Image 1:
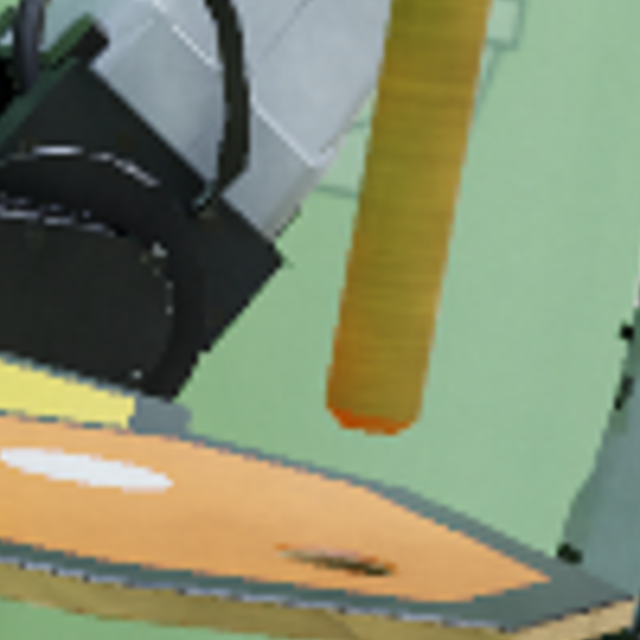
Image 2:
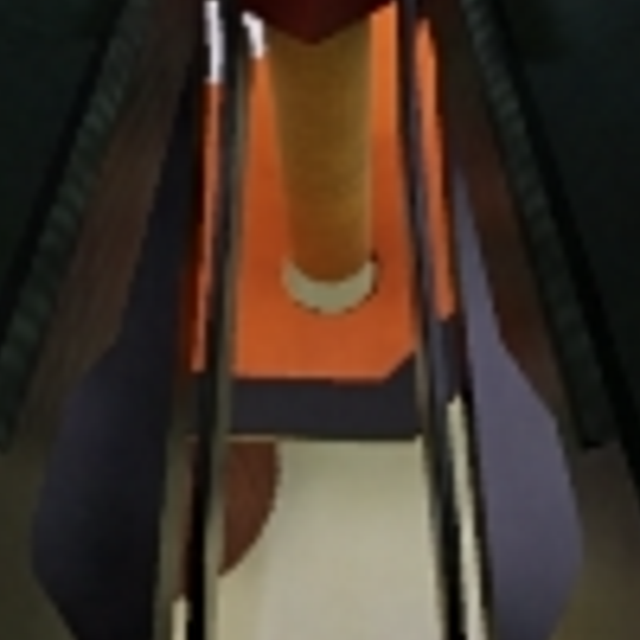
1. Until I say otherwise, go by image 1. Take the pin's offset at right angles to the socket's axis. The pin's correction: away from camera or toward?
Away from the camera.

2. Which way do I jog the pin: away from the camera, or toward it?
away
